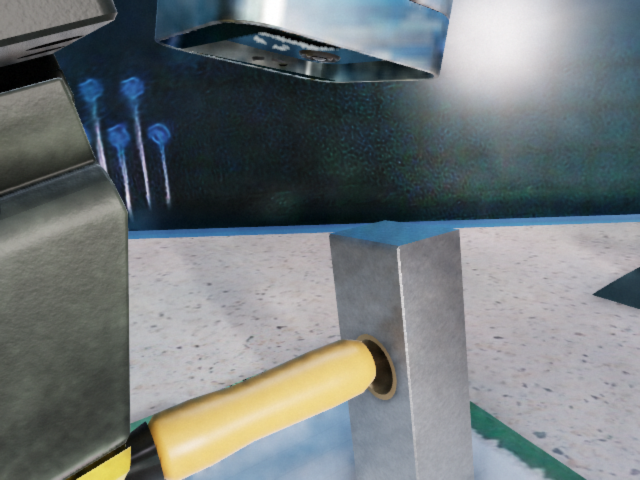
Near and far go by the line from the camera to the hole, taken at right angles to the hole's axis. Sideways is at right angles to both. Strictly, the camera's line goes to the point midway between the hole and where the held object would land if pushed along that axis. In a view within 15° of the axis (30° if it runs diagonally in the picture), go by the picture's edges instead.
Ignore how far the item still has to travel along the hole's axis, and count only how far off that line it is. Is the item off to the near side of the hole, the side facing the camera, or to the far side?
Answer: near
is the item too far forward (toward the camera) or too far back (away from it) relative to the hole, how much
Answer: too far forward, 6.2 mm
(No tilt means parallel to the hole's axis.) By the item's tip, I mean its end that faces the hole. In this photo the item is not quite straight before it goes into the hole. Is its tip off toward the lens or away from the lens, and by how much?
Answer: Toward the lens, 2.9°
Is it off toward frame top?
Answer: Yes
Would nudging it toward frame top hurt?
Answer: Yes
